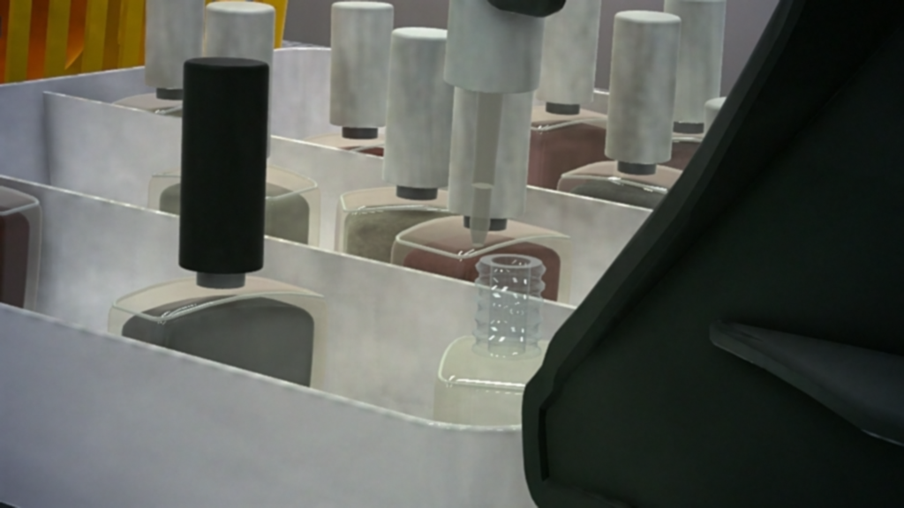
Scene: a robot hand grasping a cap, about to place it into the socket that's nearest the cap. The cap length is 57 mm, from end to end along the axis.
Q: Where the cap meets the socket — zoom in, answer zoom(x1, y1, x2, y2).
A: zoom(350, 50, 600, 300)
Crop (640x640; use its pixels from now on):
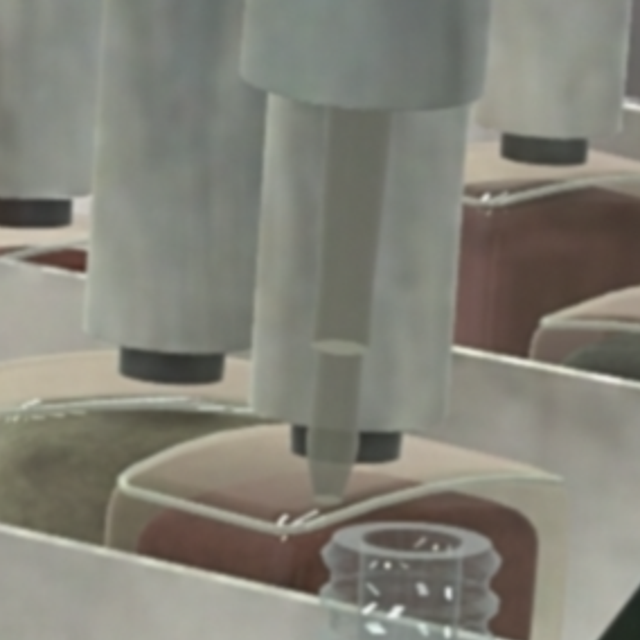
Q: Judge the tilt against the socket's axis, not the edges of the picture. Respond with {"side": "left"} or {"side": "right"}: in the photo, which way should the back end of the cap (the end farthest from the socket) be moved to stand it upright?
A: {"side": "left"}
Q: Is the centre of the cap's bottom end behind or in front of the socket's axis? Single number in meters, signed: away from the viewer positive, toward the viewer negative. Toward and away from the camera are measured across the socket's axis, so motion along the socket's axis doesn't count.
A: -0.0026
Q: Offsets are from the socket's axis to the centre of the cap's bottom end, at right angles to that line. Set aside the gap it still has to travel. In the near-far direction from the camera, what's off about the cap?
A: It's too near the camera.
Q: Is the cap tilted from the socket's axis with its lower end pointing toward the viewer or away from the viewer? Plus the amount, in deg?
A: away, 3°
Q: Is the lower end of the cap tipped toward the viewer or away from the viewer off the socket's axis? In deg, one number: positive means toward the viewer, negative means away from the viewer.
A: -3
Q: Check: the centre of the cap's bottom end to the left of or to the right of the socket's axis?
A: left
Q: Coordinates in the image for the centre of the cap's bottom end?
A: [327, 499]
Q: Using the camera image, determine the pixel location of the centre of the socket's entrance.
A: [412, 540]
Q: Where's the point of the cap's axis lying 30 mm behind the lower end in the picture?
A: [366, 36]
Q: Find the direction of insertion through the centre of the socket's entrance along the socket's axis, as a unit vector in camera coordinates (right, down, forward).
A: [-0.04, 0.97, 0.23]
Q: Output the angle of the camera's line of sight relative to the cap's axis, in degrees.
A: 74°
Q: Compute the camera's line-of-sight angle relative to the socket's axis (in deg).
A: 77°
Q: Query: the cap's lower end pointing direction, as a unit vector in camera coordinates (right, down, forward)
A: [-0.08, 0.96, 0.28]
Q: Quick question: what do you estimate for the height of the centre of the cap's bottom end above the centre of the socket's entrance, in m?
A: 0.0030 m
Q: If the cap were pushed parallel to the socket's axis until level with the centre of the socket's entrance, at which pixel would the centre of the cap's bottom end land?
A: [325, 545]
